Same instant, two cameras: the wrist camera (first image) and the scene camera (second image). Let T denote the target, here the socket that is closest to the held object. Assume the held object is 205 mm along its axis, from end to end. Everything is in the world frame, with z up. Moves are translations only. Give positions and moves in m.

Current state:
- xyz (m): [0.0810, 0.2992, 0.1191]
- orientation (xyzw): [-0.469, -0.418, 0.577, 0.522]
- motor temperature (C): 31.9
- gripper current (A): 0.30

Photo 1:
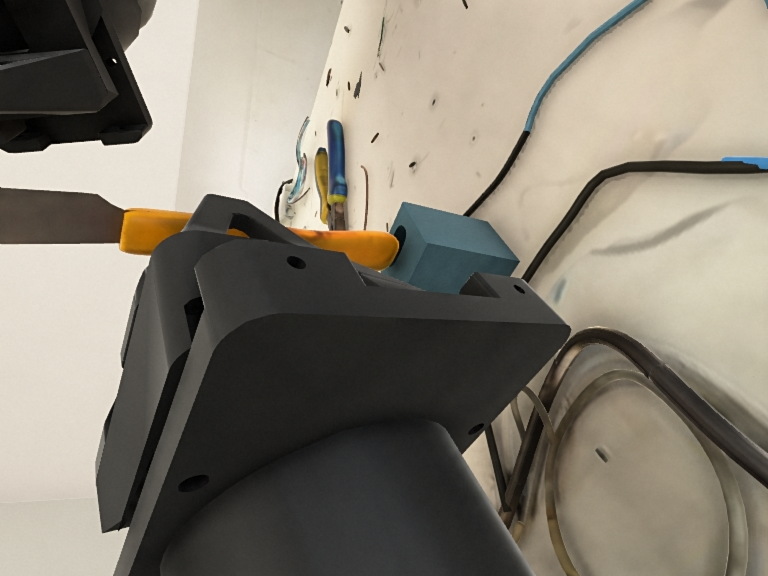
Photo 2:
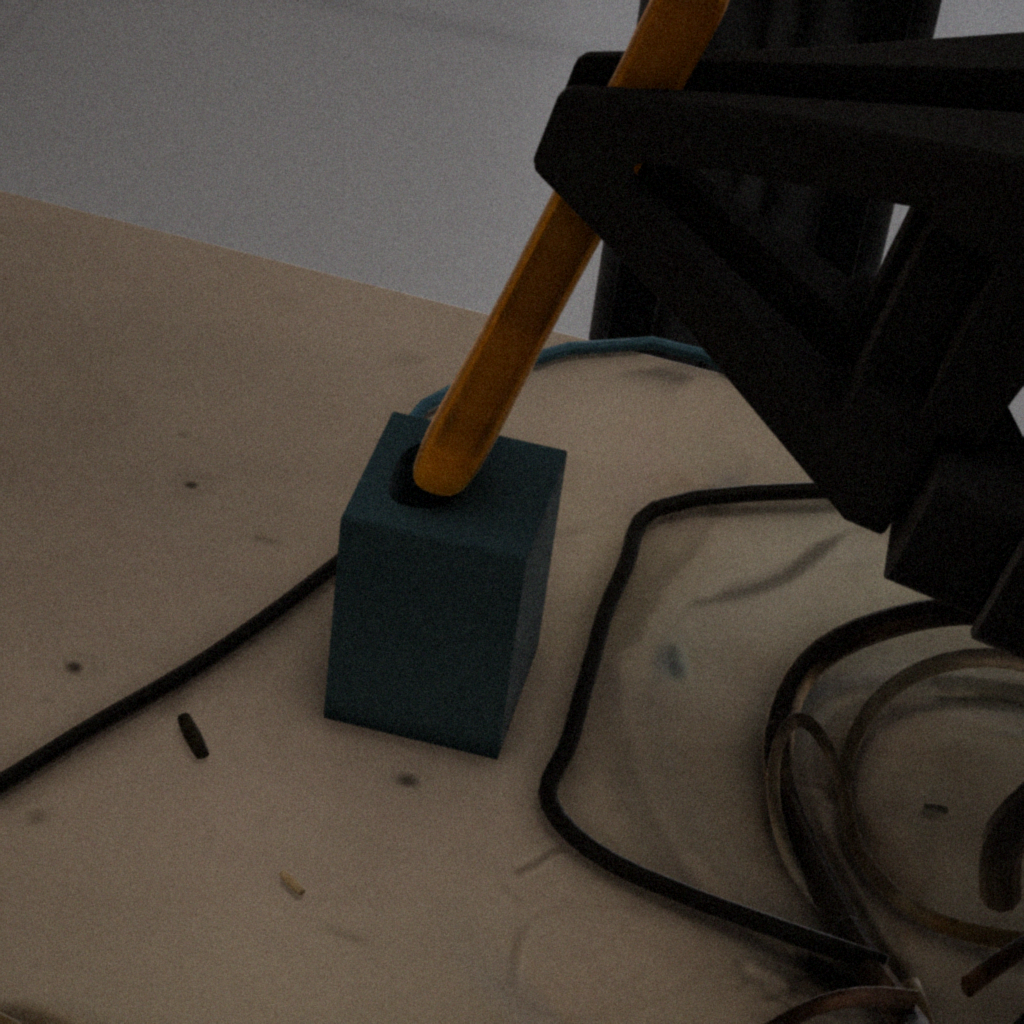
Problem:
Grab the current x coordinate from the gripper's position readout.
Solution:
0.0810 m
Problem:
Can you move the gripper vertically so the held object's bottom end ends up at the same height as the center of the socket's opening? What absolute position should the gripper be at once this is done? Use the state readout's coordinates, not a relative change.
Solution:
[0.0810, 0.2992, 0.1178]
